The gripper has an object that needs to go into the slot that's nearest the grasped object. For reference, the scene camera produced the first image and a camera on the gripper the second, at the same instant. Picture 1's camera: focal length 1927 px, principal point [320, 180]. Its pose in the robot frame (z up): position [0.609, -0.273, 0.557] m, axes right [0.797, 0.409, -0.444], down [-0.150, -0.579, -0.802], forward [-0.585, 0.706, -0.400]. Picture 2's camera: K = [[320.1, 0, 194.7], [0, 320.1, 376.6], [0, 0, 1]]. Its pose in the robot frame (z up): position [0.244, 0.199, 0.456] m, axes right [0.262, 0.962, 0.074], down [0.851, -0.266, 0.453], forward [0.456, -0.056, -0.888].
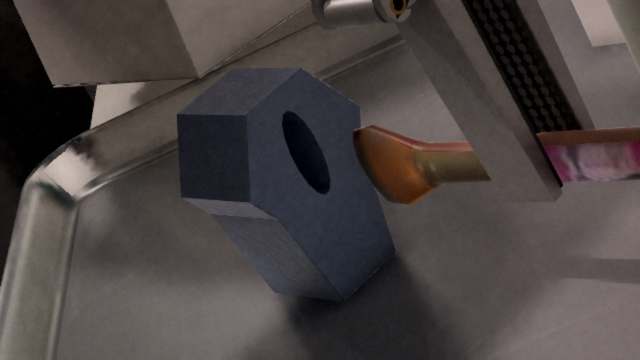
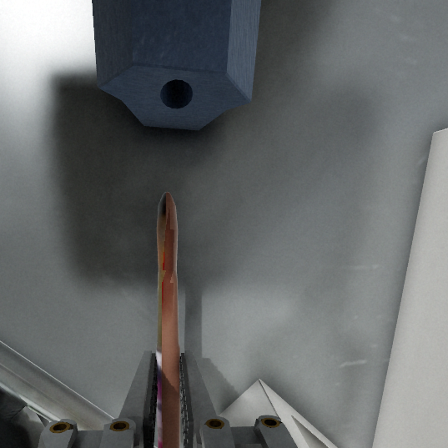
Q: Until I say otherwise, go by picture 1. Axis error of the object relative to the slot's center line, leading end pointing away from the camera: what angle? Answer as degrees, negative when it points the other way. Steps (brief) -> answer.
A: Leading end at [365, 166]
50 mm back along its center line: [463, 162]
If it were straight, that would be at [466, 171]
The difference has a component of 2.6 px closer to the camera
At about 2.26 px/mm, that's 2.6 / 2.26 = 1.2 mm
Its back end leans asin(1.2 / 50) = 1° that way, so its leading end points farther from the camera
=> 1
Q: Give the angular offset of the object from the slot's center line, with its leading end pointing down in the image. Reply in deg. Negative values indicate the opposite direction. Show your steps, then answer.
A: Leading end at [365, 166]
50 mm back along its center line: [463, 162]
If it were straight, that would be at [466, 171]
The difference has a component of 9.6 px up in the image
At about 3.11 px/mm, that's 9.6 / 3.11 = 3.1 mm
Its back end leans asin(3.1 / 50) = 4° that way, so its leading end points down in the image
=> 4
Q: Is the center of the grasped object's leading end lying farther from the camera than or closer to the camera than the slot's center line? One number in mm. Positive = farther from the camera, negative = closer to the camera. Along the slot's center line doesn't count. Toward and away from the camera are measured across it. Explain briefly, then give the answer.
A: Picture 1: leading end at [365, 166], slot at [306, 153]
Picture 2: leading end at [166, 194], slot at [176, 95]
Let g be the gap along the axis, d the offset away from picture 1's camera, and s the offset downward in picture 1
s ≈ 3.9 mm
In picture 1 it looks 20.3 mm out along the axis: 0.63 g + 0.78 d = 20.3
In picture 2 it looks 33.6 mm out along the axis: 0.97 g + 0.16 d + 0.19 s = 33.6
Solving: g = 34.1 mm, d = -1.5 mm
=> -1.5
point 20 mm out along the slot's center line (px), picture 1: [342, 154]
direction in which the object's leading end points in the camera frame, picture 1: [-0.61, 0.03, 0.79]
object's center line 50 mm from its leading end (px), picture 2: [167, 305]
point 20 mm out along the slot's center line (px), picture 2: [175, 156]
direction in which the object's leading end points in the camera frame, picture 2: [0.02, -0.92, -0.40]
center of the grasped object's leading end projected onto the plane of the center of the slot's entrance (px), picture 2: [167, 97]
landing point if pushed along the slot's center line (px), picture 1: [302, 164]
